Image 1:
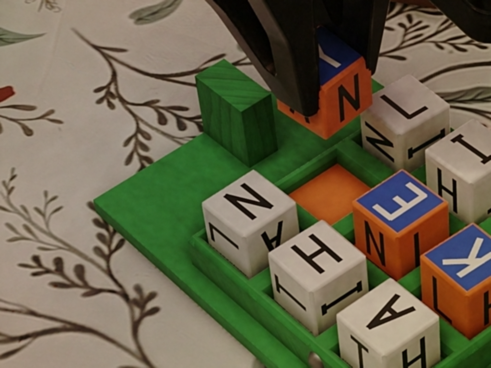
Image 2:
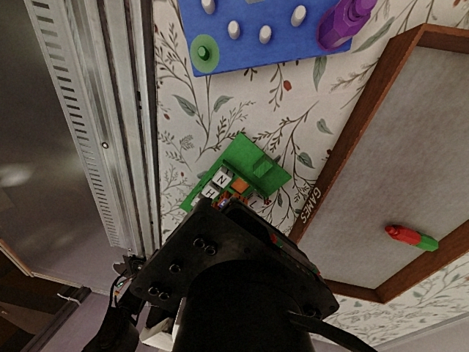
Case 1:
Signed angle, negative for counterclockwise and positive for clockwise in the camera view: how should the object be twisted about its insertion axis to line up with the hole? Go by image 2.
5.3°
